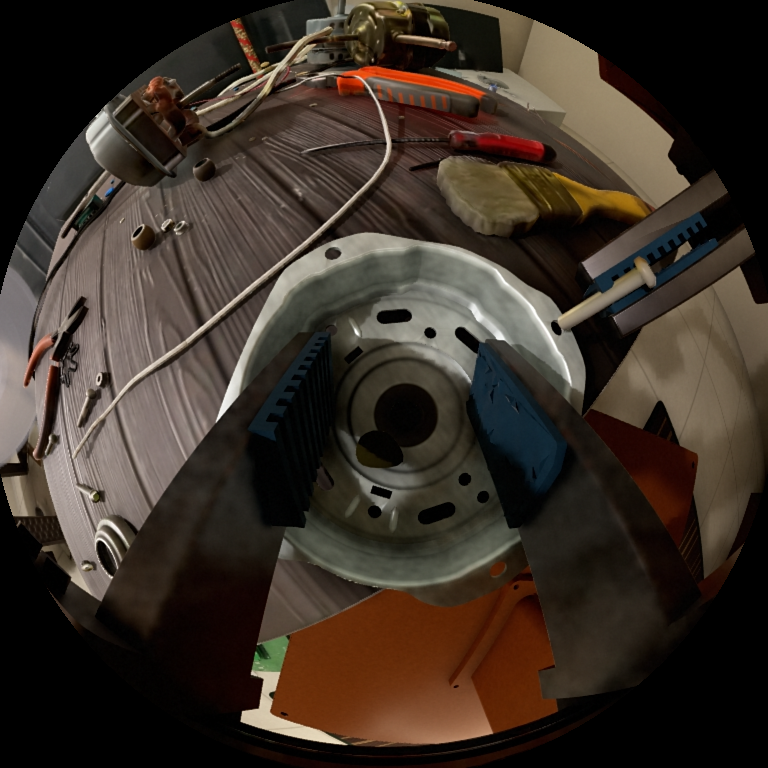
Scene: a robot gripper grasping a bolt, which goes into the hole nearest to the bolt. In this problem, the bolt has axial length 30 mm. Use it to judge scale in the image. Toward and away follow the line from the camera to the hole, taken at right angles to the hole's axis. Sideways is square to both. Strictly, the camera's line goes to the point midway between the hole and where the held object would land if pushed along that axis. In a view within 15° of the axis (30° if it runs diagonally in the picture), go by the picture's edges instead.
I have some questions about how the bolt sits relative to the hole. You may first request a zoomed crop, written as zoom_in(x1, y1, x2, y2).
zoom_in(540, 270, 660, 390)
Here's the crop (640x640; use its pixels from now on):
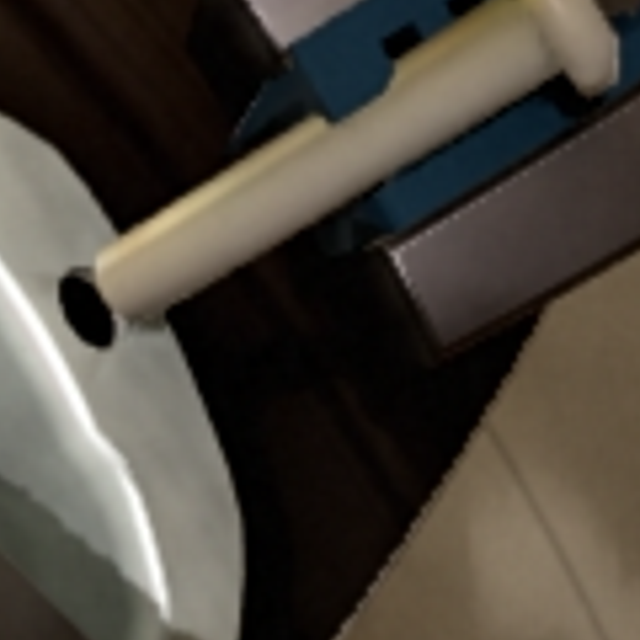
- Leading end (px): (112, 291)
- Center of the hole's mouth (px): (93, 307)
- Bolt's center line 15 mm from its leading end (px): (338, 153)
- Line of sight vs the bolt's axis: 64°
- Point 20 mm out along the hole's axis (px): (332, 133)
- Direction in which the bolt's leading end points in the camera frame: [-0.33, 0.30, 0.90]
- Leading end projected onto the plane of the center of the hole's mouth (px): (92, 305)
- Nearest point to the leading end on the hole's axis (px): (113, 293)
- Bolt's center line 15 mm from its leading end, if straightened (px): (289, 162)
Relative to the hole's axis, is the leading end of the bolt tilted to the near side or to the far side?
Near side
